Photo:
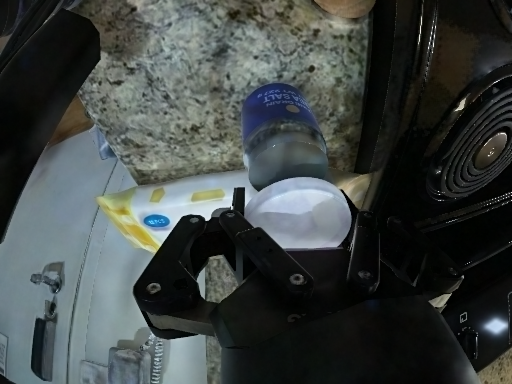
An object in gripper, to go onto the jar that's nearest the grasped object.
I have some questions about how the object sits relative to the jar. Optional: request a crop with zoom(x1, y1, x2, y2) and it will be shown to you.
zoom(220, 110, 380, 270)
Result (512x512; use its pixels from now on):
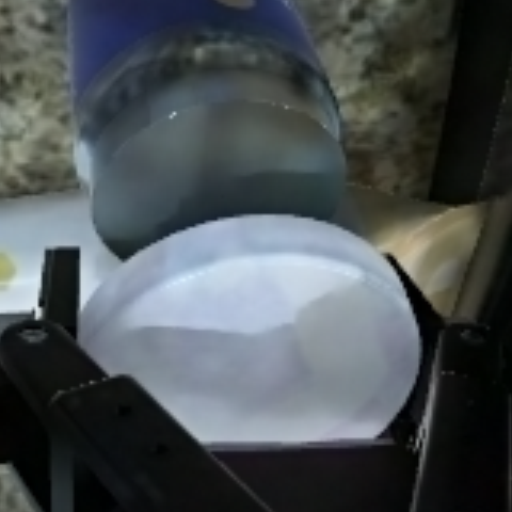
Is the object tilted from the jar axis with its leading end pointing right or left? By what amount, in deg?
0.4° right
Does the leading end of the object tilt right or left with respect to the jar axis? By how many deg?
0.4° right
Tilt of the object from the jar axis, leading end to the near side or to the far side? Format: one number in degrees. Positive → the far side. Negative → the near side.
12.0
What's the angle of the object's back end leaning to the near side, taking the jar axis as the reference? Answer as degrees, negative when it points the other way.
12.0
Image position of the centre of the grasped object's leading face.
[241, 353]
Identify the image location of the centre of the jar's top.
[221, 201]
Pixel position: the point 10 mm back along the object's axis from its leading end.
[249, 392]
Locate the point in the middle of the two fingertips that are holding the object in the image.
[216, 280]
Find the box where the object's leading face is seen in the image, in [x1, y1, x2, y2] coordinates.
[69, 213, 407, 454]
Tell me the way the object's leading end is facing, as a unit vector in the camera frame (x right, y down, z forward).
[-0.02, -0.63, 0.77]
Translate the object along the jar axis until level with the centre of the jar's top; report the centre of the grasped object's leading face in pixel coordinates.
[209, 204]
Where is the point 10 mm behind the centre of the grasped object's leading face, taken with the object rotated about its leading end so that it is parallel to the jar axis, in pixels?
[251, 398]
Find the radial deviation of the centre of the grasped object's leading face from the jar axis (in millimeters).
2.8
